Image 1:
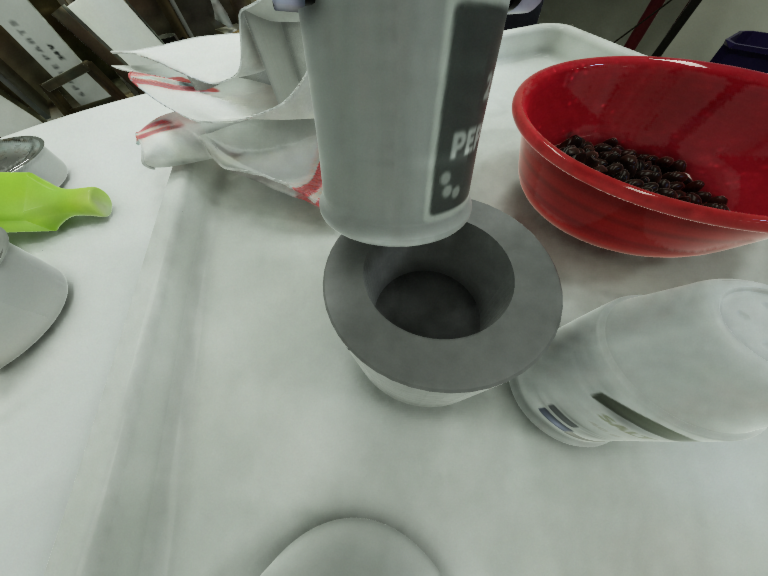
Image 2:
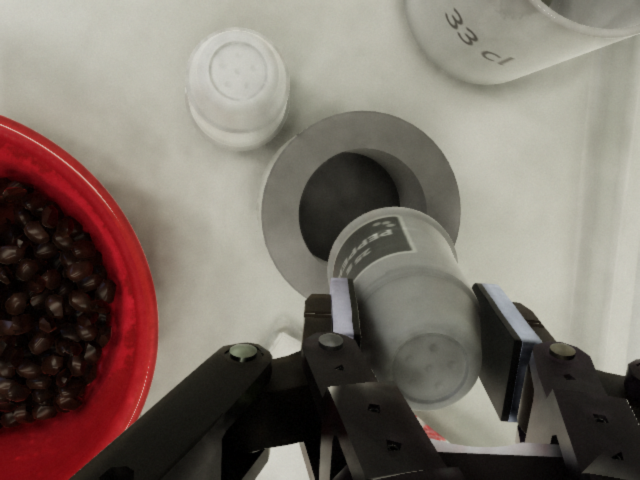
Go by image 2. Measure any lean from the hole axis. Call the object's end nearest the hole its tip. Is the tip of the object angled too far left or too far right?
Too far right
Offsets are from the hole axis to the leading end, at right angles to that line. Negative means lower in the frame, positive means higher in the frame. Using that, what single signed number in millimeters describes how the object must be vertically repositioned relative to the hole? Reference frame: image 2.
+18.8 mm
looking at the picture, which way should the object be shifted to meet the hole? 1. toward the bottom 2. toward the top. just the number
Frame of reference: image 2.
2
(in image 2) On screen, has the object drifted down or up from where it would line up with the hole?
Down
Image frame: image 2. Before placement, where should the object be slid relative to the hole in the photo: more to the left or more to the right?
It should be slid more to the left.
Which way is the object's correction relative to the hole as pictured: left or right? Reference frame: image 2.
Left
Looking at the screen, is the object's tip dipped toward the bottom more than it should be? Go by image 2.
No
